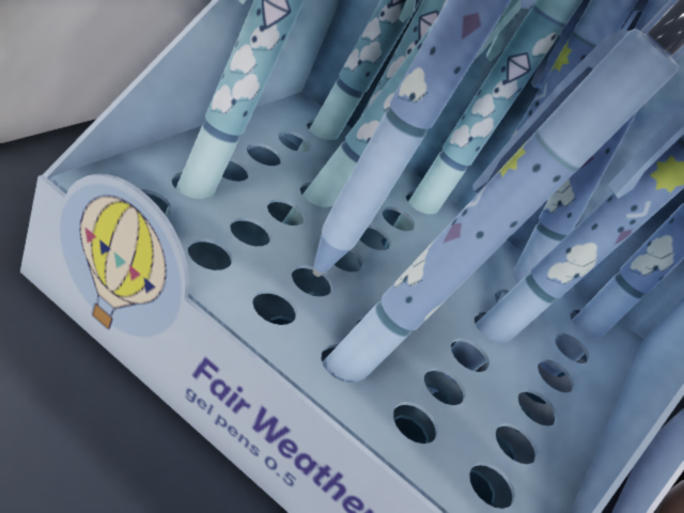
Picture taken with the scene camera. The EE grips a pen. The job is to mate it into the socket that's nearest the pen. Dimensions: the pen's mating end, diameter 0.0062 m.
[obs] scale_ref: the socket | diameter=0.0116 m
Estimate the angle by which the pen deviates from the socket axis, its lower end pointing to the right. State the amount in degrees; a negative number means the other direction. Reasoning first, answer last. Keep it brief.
Lower end at (316, 273)
50 mm back along its center line: (406, 122)
If it were straight, that would be at (394, 115)
The difference has a component of 13.9 px to the right
At about 4.45 px/mm, that's 13.9 / 4.45 = 3.1 mm
Its tail end leans asin(3.1 / 50) = 4° that way, so its lower end points to the left
=> -4
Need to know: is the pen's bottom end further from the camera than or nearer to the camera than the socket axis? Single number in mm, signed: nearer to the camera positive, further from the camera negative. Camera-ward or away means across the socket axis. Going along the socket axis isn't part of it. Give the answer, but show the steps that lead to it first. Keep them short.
Lower end at (316, 273), socket at (312, 280)
Gap along the axis ≈ 3.1 mm
Pushed straight in, it lands at (312, 281)
Its miss has a component of 0.8 px nearer to the camera
Scale that way ≈ 2.31 px/mm
Offset = 0.8 / 2.31 = 0.3 mm
=> 0.3
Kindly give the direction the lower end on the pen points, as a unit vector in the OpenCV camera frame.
[-0.42, 0.69, 0.59]
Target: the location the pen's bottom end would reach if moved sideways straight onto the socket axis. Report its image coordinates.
(316, 272)
